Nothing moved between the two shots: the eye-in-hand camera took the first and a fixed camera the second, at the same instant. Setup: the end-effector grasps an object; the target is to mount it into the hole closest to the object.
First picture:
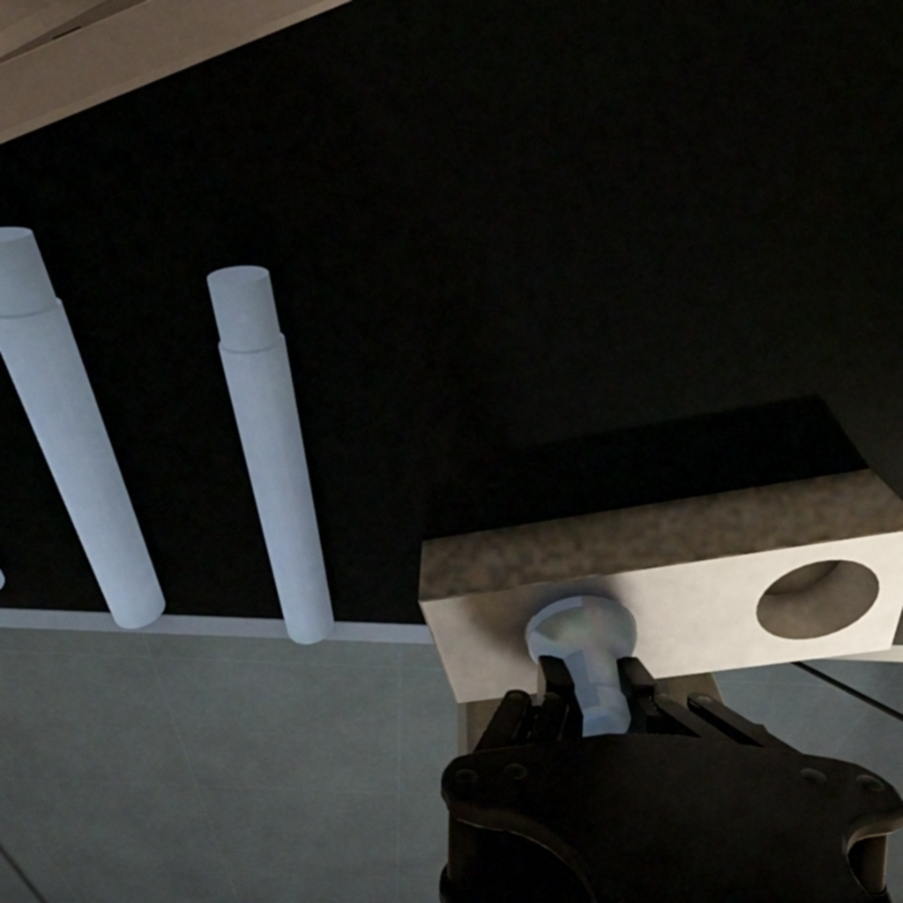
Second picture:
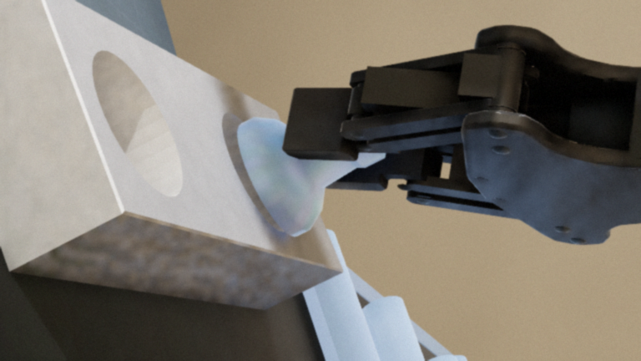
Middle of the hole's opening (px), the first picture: (580, 634)
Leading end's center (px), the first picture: (580, 633)
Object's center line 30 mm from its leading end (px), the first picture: (598, 717)
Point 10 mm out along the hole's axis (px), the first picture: (585, 659)
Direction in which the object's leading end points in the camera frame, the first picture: [0.01, -0.55, 0.83]
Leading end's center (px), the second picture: (269, 179)
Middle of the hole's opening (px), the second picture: (256, 171)
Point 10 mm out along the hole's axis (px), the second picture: (287, 156)
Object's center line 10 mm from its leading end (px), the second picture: (300, 164)
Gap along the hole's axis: 2.7 mm
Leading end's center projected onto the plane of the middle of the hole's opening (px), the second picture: (261, 183)
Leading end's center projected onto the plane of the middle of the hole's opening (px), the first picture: (579, 626)
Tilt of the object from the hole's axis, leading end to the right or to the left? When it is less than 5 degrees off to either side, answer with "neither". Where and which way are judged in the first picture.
neither
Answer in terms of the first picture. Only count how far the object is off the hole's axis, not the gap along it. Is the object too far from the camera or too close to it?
Too close to the camera, by 3.8 mm.
